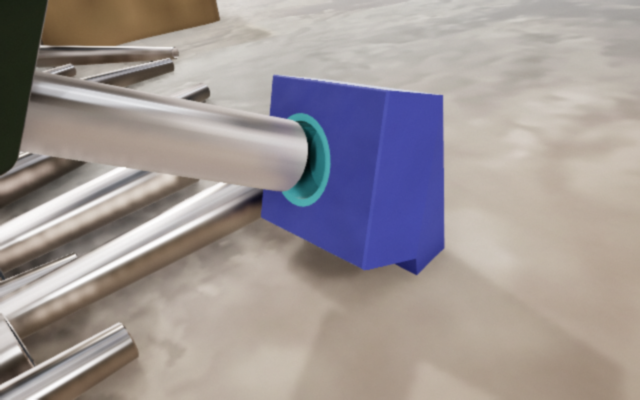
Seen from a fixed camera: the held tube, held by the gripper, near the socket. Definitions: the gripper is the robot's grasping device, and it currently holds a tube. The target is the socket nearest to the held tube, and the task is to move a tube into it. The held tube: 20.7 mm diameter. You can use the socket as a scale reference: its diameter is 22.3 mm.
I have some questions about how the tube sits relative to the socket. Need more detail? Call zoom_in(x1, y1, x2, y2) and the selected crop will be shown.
zoom_in(0, 0, 370, 370)
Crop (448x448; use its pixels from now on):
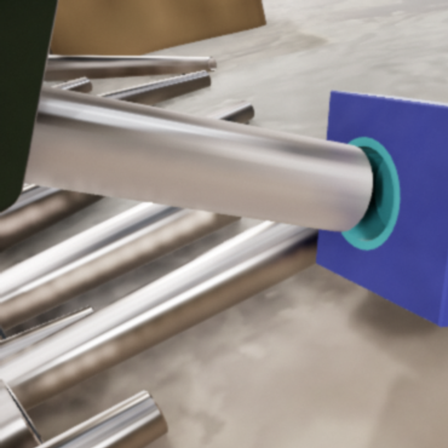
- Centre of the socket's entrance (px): [362, 194]
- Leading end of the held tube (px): [344, 188]
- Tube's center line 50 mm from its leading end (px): [132, 151]
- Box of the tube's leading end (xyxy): [318, 145, 373, 231]
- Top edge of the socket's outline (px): [361, 146]
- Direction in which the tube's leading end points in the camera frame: [0.73, 0.08, 0.68]
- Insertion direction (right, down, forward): [0.76, -0.08, 0.64]
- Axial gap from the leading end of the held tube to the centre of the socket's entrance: 2.7 mm
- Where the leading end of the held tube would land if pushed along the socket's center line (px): [353, 188]
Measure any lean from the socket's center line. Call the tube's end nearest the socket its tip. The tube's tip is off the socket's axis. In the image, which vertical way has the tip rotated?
Down
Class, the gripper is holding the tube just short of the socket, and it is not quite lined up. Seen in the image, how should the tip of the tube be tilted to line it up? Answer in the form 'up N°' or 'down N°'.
up 9°
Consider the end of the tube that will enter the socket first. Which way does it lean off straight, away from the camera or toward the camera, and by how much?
Away from the camera, 3°
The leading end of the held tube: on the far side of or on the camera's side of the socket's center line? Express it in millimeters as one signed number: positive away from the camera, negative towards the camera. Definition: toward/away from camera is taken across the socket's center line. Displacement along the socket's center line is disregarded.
3.4
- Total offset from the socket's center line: 3.7 mm
